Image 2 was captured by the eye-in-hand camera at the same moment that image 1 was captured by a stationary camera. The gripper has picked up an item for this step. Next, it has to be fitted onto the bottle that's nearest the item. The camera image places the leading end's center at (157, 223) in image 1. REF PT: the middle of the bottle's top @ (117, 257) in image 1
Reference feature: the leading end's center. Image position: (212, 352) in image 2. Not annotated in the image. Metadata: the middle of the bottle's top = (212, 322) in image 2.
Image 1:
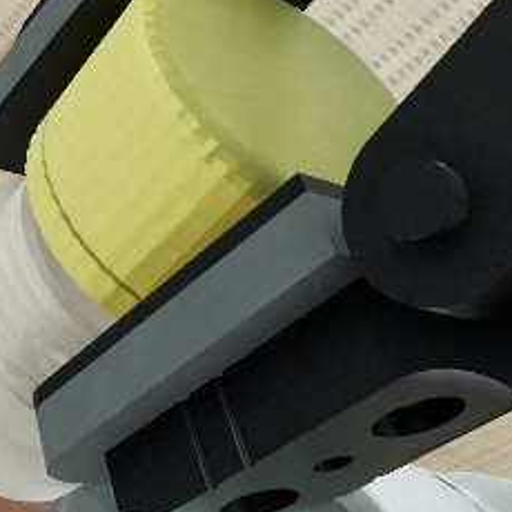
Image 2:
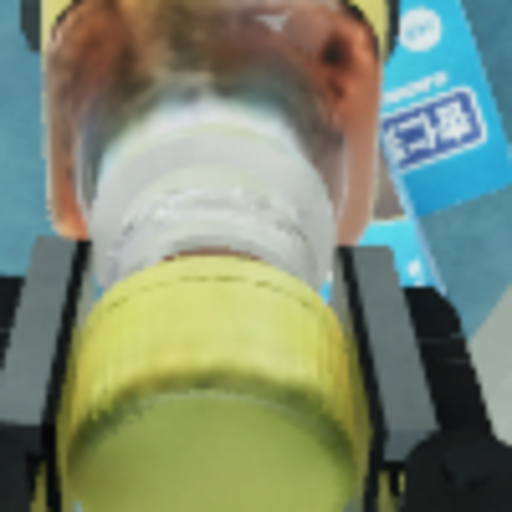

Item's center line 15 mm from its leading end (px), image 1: (247, 128)
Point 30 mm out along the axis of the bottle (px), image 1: (335, 74)
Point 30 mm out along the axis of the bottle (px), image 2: (211, 482)
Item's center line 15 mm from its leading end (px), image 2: (212, 445)
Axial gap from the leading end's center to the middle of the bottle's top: 7 mm
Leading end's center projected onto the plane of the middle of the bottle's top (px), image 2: (212, 322)
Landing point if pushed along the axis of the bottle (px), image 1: (117, 257)

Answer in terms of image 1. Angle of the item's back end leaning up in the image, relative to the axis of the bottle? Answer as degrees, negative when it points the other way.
5.0

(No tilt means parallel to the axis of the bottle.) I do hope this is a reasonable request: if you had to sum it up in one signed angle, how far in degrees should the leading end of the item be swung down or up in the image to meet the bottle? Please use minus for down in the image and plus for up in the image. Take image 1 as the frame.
+5.0°

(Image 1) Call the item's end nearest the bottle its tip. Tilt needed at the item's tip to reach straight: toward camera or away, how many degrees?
Toward, 6.7°

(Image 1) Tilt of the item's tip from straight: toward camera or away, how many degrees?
Away, 6.7°

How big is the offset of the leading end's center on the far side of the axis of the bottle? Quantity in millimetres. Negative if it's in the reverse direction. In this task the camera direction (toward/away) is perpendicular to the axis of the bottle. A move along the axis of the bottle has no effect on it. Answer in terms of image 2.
0
